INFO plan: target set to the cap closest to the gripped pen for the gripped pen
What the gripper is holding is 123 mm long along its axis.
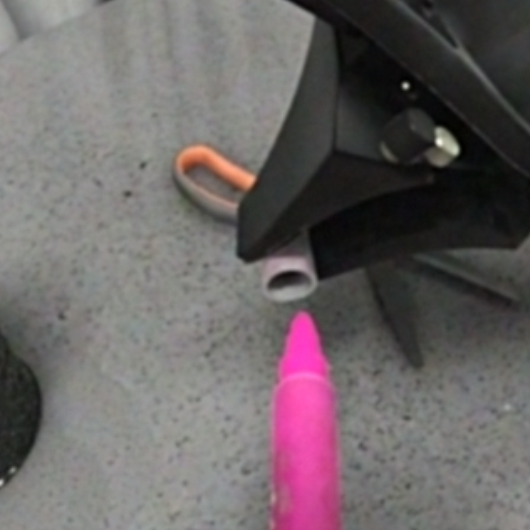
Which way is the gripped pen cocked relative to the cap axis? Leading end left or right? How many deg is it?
6 degrees right
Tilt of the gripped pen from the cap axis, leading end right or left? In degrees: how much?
6 degrees right
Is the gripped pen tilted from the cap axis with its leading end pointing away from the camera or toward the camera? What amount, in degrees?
6 degrees away
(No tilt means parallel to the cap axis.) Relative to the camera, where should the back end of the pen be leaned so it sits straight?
Away from the camera
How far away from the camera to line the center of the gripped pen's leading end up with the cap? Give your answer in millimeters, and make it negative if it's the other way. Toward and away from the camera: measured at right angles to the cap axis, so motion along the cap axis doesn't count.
-0.3
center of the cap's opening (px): (289, 284)
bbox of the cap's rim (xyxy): [266, 269, 311, 298]
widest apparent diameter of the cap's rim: 45 px
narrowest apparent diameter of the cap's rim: 28 px
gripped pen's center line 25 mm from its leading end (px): (304, 391)
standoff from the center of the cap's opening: 10.4 mm
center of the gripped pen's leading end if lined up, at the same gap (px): (294, 314)
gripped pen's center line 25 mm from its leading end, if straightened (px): (316, 395)
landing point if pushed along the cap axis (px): (297, 284)
